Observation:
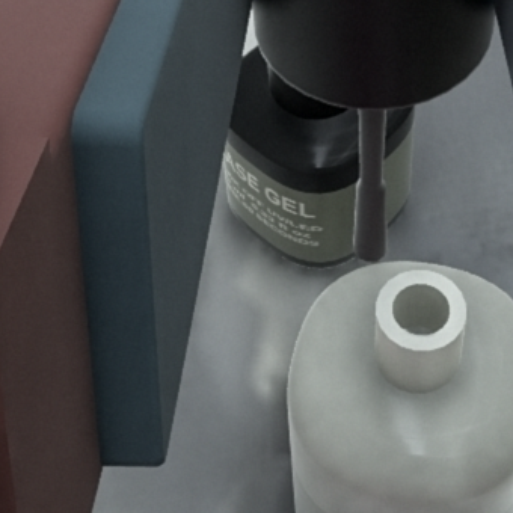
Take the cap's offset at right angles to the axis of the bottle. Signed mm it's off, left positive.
6.4 mm
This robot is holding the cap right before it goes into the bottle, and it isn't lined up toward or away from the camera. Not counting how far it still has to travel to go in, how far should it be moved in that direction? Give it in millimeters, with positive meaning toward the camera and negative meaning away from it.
-0.8 mm
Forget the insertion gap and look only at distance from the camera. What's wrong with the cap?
Too close to the camera.
